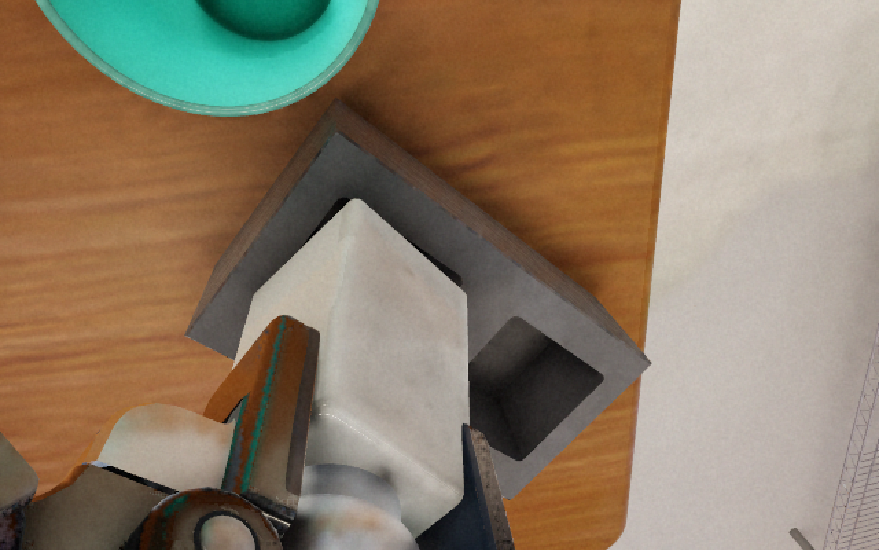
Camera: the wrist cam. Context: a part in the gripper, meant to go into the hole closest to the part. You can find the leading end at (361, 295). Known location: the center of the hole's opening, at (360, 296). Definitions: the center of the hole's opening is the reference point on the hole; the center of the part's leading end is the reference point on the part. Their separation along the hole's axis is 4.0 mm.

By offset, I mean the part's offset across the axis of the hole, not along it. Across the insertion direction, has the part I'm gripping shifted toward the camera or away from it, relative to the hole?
It has shifted toward the camera.

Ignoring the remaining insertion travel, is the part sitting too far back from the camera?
No.

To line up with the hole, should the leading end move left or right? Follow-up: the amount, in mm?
0 mm

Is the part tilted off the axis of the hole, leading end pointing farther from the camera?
No

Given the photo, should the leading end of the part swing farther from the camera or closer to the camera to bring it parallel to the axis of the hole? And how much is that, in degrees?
Farther, 4 degrees

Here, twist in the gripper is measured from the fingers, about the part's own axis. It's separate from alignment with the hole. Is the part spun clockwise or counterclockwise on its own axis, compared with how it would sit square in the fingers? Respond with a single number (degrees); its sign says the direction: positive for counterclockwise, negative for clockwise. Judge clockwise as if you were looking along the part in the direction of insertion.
-6

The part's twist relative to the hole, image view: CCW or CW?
CW

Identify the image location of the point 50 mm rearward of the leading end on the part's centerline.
(338, 470)

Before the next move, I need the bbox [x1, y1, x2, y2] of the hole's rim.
[250, 193, 466, 383]

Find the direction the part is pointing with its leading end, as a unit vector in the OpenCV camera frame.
[-0.05, -0.50, 0.87]

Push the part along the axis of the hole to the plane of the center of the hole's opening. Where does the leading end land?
(360, 287)

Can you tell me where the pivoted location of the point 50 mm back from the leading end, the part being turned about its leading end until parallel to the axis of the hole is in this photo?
(375, 452)

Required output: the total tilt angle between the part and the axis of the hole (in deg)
8 degrees
